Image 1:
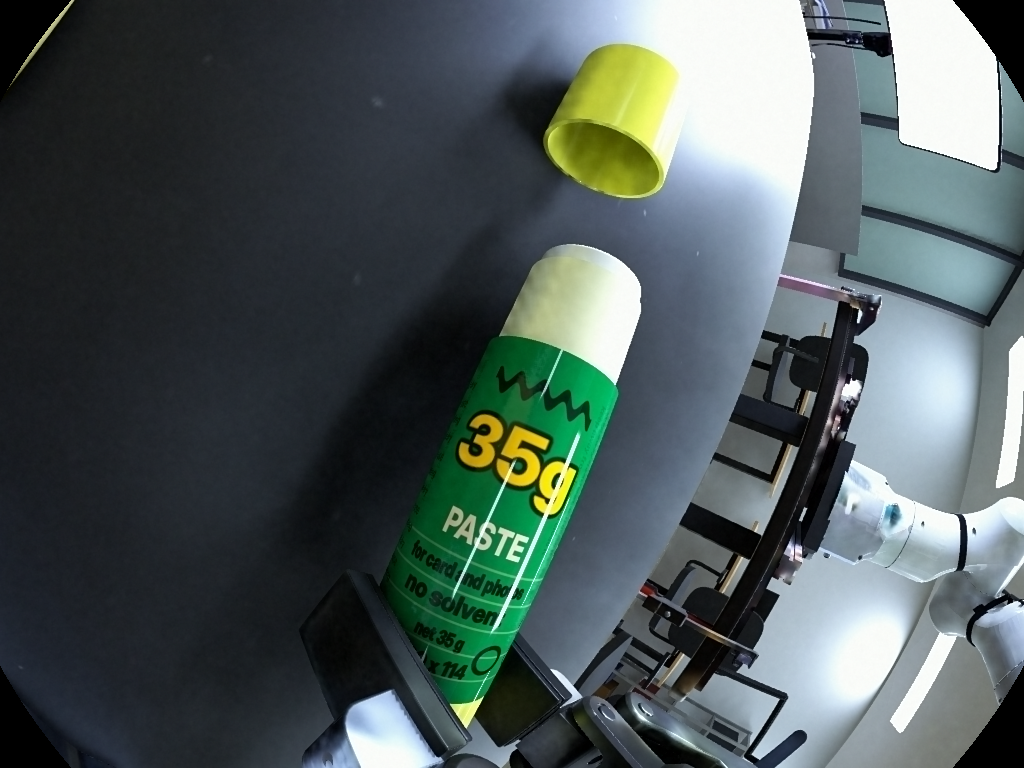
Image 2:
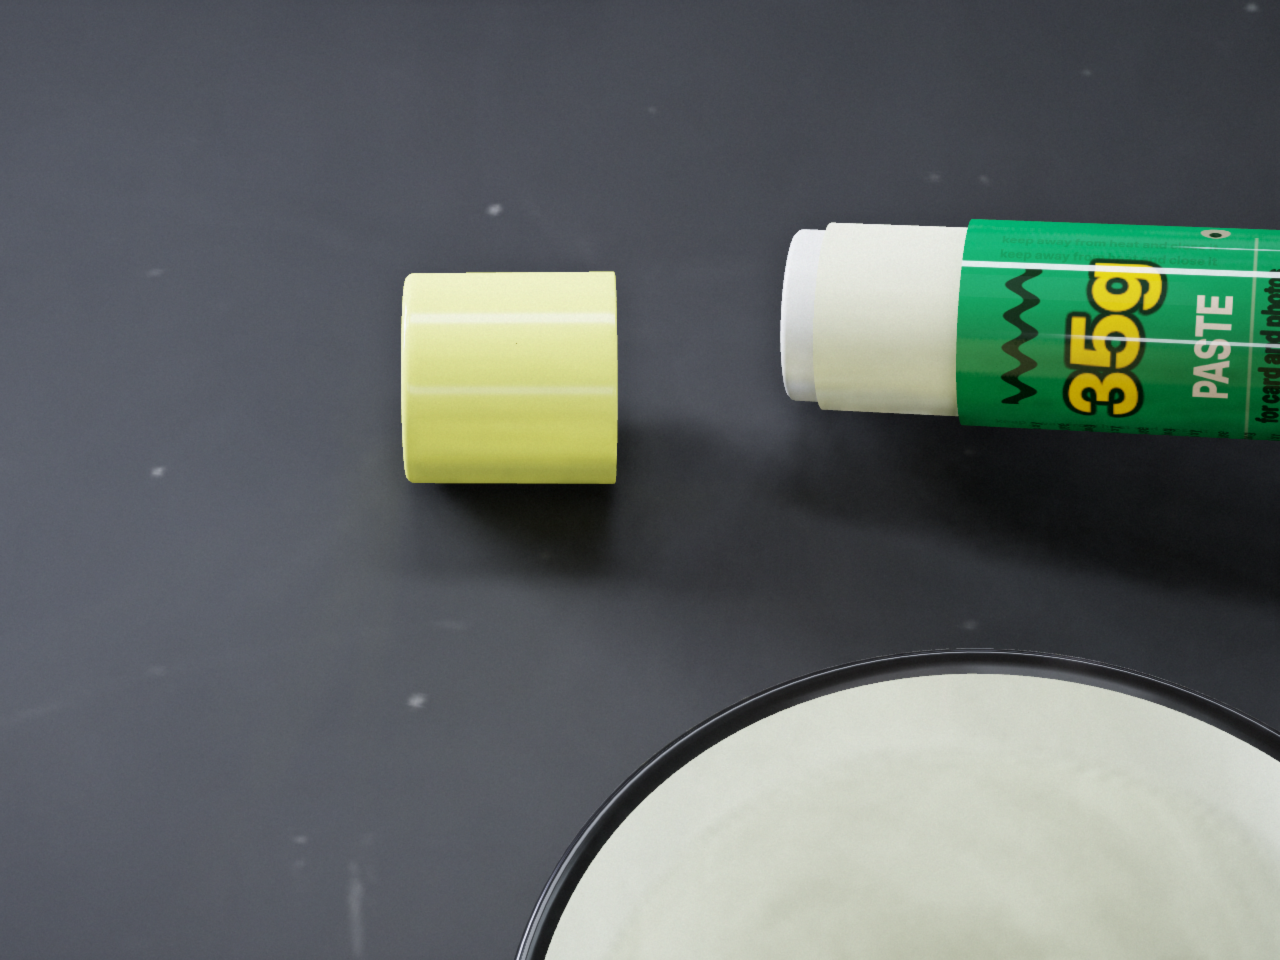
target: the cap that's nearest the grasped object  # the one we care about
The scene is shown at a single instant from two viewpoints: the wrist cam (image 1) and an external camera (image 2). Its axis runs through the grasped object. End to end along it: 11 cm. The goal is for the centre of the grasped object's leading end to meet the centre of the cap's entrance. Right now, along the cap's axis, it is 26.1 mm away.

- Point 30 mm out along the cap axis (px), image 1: (556, 269)
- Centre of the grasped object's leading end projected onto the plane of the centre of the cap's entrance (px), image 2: (613, 315)
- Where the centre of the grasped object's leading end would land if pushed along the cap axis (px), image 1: (626, 189)
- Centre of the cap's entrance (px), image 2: (614, 377)

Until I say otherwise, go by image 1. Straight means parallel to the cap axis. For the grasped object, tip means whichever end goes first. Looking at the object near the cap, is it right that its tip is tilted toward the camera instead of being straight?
No
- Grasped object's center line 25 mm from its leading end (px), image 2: (966, 322)
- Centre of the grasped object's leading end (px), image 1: (591, 277)
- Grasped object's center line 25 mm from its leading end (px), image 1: (552, 370)

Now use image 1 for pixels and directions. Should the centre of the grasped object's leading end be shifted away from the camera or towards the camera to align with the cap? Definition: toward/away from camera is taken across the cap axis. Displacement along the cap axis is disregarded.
Towards

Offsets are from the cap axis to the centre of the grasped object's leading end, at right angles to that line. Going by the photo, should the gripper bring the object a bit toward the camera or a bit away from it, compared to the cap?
A bit toward the camera, 8.0 mm.
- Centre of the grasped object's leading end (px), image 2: (793, 314)

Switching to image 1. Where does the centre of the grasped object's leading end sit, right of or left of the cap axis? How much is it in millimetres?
7.8 mm right

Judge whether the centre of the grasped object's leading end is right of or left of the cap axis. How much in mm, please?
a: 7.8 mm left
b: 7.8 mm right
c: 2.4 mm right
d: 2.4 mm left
b
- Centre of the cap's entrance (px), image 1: (602, 161)
